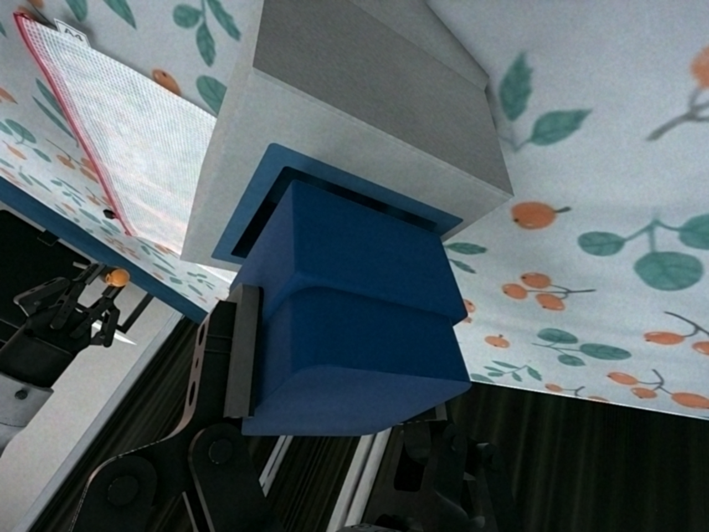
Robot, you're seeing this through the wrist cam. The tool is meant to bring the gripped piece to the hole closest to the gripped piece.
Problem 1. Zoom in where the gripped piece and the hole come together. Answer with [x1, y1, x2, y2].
[60, 70, 470, 480]
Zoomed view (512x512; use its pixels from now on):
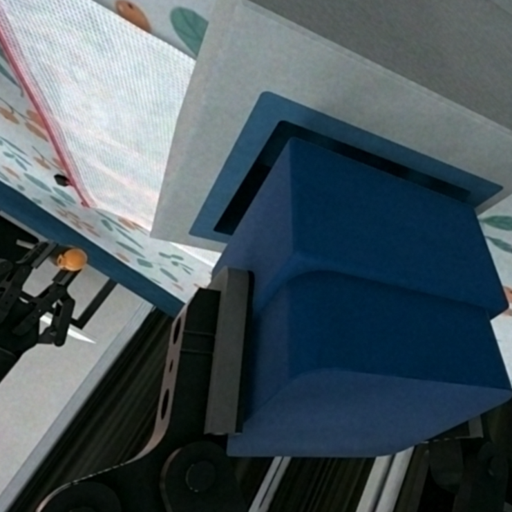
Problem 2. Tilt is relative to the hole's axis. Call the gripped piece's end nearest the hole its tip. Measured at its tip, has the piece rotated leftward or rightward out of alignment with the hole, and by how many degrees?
Leftward, 5.6°
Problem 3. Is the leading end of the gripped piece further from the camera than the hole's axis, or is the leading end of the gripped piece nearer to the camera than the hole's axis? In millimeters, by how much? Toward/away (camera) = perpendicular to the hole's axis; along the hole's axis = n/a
0.6 mm further
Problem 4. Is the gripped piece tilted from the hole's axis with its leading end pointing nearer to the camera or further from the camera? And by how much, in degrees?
9.8° further
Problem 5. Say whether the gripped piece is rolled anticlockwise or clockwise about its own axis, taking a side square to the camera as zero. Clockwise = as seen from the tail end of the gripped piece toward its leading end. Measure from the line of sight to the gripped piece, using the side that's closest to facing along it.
clockwise
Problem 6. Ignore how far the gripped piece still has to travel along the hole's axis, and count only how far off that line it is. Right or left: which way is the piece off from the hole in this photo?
It's off to the right.
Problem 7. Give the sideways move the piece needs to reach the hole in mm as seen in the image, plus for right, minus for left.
-1.4 mm
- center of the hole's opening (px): (335, 212)
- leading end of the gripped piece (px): (339, 238)
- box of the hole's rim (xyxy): [212, 118, 473, 267]
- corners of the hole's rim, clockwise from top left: (280, 118), (473, 192), (367, 267), (212, 231)
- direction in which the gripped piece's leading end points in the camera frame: [-0.13, -0.79, 0.60]
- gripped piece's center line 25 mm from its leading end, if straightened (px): (338, 311)
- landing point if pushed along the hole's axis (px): (339, 213)
